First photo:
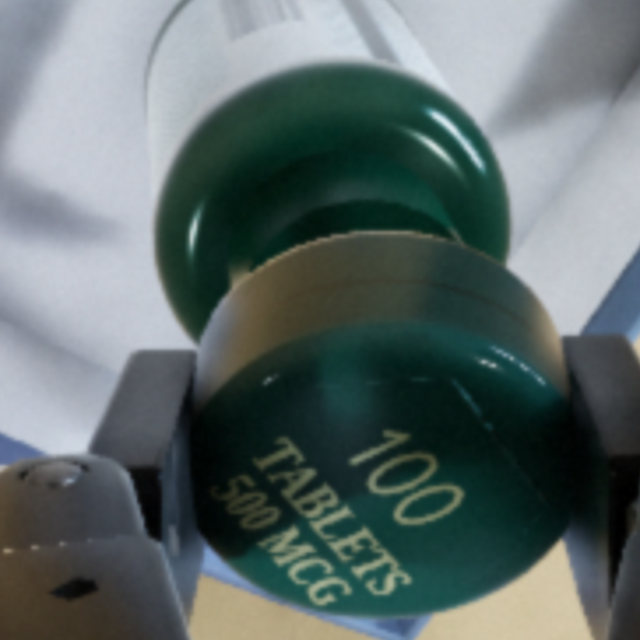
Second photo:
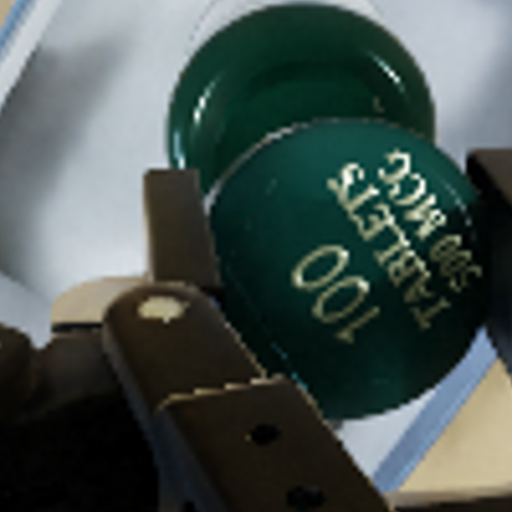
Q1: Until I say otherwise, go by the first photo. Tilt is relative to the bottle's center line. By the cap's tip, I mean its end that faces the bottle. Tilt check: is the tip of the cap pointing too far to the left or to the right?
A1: right

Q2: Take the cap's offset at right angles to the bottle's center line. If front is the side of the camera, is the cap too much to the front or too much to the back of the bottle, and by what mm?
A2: Too much to the front, 5.9 mm.

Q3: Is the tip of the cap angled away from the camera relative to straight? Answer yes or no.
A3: no
